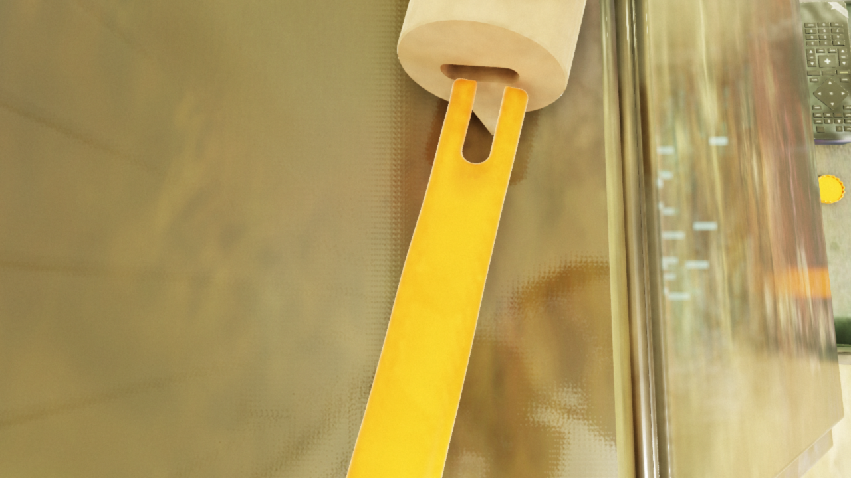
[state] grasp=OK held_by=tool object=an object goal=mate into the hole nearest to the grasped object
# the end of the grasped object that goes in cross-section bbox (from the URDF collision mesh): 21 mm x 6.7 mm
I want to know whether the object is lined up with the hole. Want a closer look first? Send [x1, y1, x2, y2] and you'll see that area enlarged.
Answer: [330, 40, 650, 360]
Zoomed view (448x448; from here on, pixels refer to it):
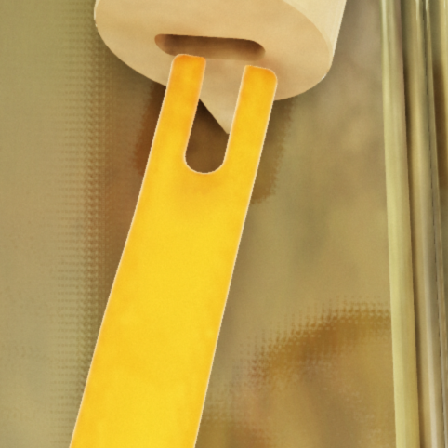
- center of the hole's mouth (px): (209, 47)
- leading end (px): (226, 65)
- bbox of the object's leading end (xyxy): [175, 48, 278, 80]
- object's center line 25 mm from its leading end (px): (198, 177)
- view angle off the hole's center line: 62 deg
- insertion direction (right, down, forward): [0.25, -0.96, 0.12]
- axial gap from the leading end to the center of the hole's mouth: 3 mm
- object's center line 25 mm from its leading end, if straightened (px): (196, 184)
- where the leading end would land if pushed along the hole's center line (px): (229, 52)
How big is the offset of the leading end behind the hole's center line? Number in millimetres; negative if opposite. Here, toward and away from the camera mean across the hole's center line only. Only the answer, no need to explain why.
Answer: 0
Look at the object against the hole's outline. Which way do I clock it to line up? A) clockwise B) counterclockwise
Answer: B
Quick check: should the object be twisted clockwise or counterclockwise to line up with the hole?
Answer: counterclockwise
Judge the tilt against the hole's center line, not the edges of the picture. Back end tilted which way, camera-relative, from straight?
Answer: Toward the camera.
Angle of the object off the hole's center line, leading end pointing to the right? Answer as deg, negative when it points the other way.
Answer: 0
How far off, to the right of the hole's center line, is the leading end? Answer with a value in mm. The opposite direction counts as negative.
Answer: +4
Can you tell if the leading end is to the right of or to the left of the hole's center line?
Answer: right
